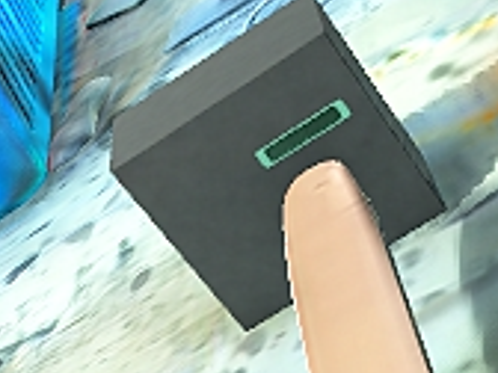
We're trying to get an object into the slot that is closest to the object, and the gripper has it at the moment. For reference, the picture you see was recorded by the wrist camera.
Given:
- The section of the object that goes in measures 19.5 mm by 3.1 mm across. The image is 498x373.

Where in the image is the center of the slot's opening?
(302, 134)
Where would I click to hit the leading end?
(313, 173)
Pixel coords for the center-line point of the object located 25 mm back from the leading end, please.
(329, 230)
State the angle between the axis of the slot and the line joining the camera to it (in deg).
25°
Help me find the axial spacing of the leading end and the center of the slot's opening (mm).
17 mm
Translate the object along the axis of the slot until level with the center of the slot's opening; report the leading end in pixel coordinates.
(305, 142)
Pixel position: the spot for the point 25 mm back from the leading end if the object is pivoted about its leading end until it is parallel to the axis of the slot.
(326, 226)
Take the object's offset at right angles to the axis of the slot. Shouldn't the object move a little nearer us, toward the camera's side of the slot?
Yes
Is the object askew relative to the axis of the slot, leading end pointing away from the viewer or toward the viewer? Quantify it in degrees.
Toward, 3°
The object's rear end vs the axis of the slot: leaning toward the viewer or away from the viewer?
Away
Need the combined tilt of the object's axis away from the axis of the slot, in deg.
3°
